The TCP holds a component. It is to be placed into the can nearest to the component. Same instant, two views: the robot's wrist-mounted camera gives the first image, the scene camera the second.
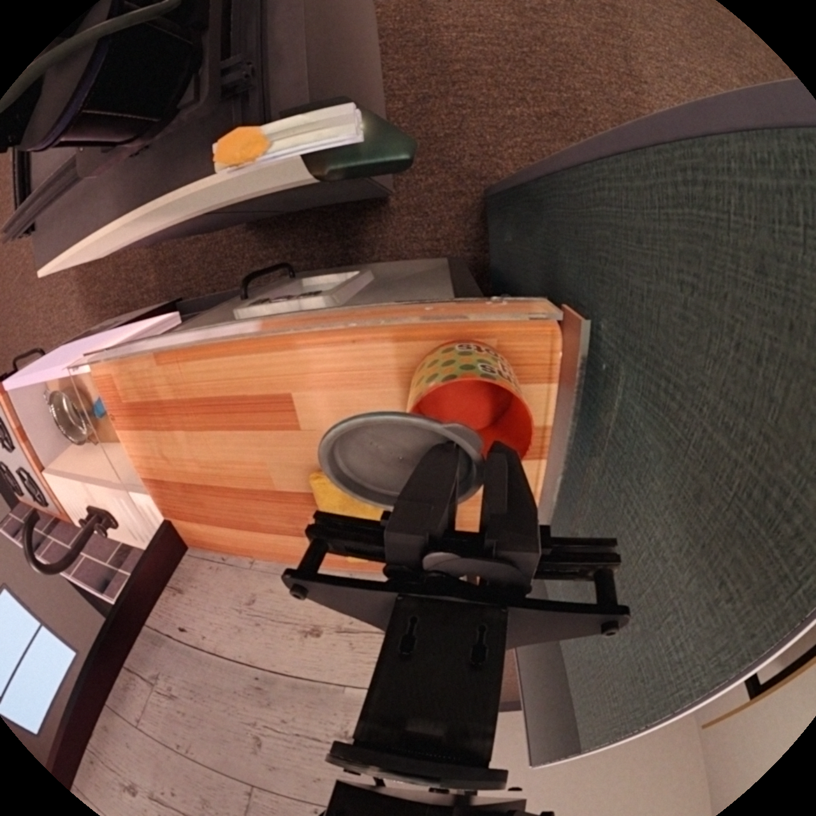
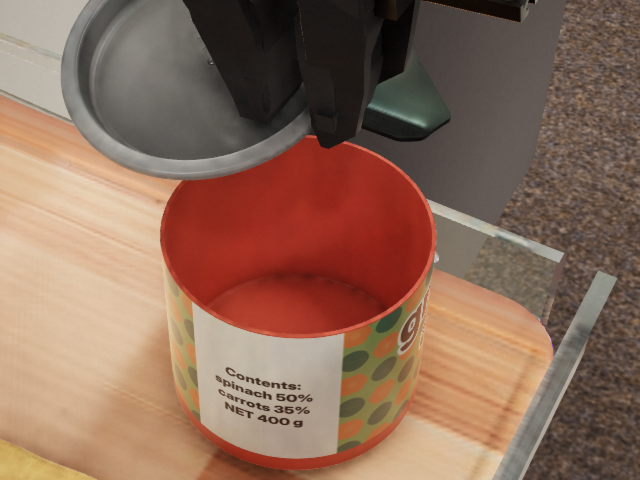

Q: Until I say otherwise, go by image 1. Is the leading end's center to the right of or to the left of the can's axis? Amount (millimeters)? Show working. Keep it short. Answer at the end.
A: Leading end at x=402, y=459, can at x=469, y=438
Gap along the axis ≈ 29.0 mm
Pushed straight in, it lands at x=408, y=421
Its miss has a component of 61.0 px left
Scale that way ≈ 2.12 px/mm
Offset = 61.0 / 2.12 = 28.8 mm
So: Left, 28.8 mm

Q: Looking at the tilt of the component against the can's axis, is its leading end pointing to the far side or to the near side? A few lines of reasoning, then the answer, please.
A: If it were straight, the component would be seen about 39° from end-on
It's seen about 55° from end-on
Its back end leans 55 - 39 = 16° to the far side, so its leading end points to the near side
So: Near side

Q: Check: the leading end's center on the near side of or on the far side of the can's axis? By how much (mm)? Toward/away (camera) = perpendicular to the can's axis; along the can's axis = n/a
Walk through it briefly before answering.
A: Image 1: leading end at x=402, y=459, can at x=469, y=438
Image 2: leading end at x=211, y=66, can at x=298, y=228
Let g be the gap along the axis, d the offset away from image 1's camera, and s the offset to the right in image 1
s ≈ -28.8 mm
In image 1 it looks 5.9 mm out along the axis: 0.57 g + 0.81 d + 0.12 s = 5.9
In image 2 it looks 36.1 mm out along the axis: 0.68 g - 0.63 d - 0.38 s = 36.1
Solving: g = 28.9 mm, d = -8.8 mm
So: Near side, 8.8 mm

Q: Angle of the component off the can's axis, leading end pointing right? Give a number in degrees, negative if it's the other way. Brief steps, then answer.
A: Leading end at x=402, y=459
10 mm back along its center line: x=399, y=480
If it were straight, that would be at x=399, y=475
The difference has a component of 0.8 px left
At about 2.62 px/mm, that's 0.8 / 2.62 = 0.3 mm
Its back end leans asin(0.3 / 10) = 2° that way, so its leading end points right
So: 2

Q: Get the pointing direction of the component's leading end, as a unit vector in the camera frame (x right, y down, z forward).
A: [0.11, -0.71, 0.69]

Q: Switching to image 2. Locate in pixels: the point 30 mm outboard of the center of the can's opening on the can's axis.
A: x=300, y=132

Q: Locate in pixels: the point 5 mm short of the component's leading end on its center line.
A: x=206, y=52

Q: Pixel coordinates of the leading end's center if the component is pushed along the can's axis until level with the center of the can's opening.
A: x=216, y=159

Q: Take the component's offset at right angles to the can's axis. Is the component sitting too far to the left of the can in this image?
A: Yes

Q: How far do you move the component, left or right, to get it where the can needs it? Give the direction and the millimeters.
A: 19.1 mm right
